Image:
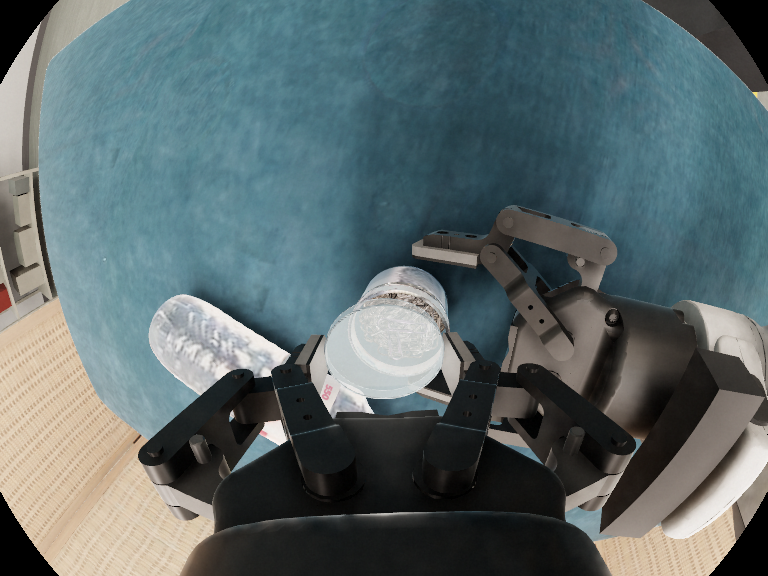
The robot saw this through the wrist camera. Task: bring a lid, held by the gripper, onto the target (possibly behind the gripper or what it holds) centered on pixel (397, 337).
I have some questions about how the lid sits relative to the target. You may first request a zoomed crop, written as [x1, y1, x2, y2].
[270, 240, 520, 490]
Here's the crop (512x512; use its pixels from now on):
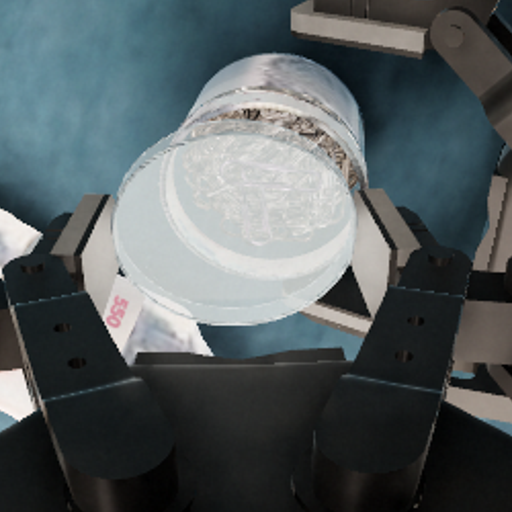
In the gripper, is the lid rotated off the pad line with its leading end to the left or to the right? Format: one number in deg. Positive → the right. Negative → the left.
0.0
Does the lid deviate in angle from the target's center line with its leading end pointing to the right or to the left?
left
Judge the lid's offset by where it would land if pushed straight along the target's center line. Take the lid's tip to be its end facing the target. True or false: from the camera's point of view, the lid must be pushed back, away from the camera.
False
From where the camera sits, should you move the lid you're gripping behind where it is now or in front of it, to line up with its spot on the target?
In front
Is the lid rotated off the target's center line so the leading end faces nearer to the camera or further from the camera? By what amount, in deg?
0.6° nearer
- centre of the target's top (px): (261, 199)
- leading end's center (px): (233, 224)
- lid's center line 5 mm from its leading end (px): (234, 236)
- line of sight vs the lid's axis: 37.8°
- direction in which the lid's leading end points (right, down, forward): [-0.02, -0.44, 0.90]
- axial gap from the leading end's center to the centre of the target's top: 12 mm
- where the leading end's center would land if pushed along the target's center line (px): (241, 200)
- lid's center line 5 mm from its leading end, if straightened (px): (230, 235)
